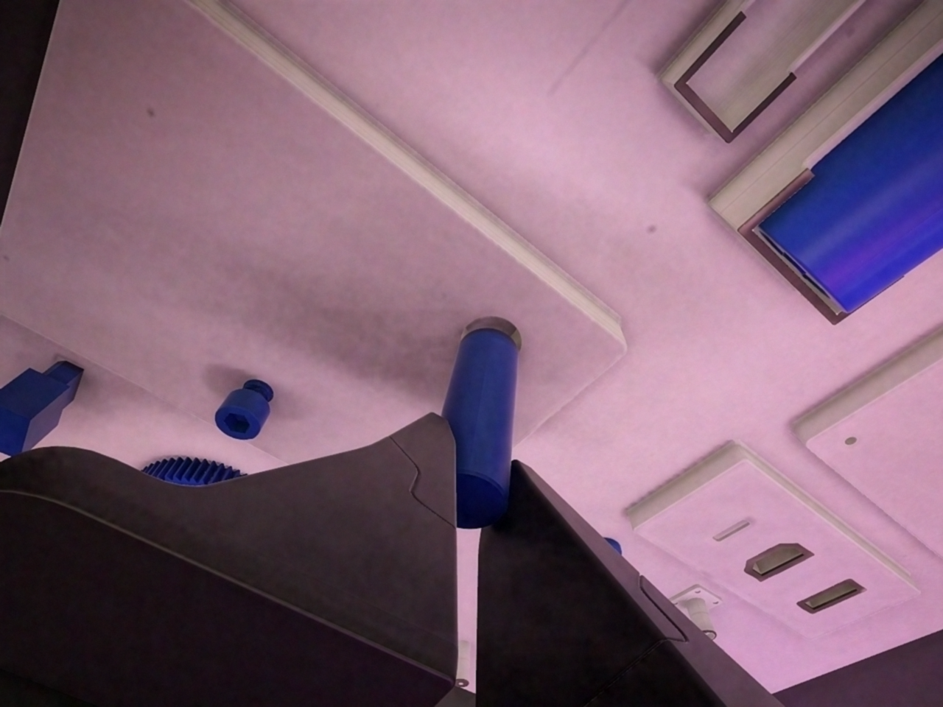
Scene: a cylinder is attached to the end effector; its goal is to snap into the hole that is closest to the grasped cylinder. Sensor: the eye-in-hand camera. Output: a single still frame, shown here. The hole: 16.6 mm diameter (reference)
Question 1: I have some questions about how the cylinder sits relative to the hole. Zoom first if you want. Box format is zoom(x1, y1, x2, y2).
zoom(360, 260, 640, 540)
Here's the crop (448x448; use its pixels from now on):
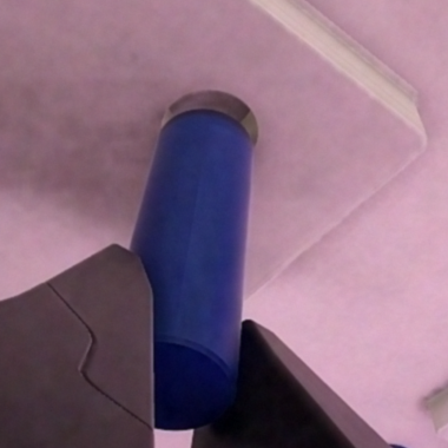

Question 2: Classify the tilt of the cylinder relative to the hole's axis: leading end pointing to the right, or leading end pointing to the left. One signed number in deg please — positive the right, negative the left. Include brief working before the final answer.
Leading end at (205,149)
30 mm back along its center line: (185,272)
If it were straight, that would be at (201,272)
The difference has a component of 16.0 px to the left
At about 7.43 px/mm, that's 16.0 / 7.43 = 2.2 mm
Its rear end leans asin(2.2 / 30) = 4° that way, so its leading end points to the right
So: 4

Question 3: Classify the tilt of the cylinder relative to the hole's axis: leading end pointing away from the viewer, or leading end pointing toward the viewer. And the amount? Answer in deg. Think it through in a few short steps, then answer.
Leading end at (205,149)
30 mm back along its center line: (185,272)
If it were straight, that would be at (201,272)
The difference has a component of 1.1 px away from the viewer
At about 5.58 px/mm, that's 1.1 / 5.58 = 0.2 mm
Its rear end leans asin(0.2 / 30) = 0° that way
So: 0°

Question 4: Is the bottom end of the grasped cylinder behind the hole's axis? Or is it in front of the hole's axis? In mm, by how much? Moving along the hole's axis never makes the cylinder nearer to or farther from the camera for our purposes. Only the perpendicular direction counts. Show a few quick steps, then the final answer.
Leading end at (205,149), hole at (209,133)
Gap along the axis ≈ 8.1 mm
Pushed straight in, it lands at (205,123)
Its miss has a component of 9.3 px toward the viewer
Scale that way ≈ 4.88 px/mm
Offset = 9.3 / 4.88 = 1.9 mm
So: in front, 1.9 mm

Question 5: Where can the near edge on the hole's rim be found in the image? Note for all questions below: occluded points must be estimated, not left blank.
(210,90)

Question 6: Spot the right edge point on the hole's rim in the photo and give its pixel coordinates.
(257,134)

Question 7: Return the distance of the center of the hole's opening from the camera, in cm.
14.2 cm

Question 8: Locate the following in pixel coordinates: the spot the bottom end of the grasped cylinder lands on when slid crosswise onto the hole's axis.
(208,159)

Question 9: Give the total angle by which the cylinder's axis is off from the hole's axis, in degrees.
4°
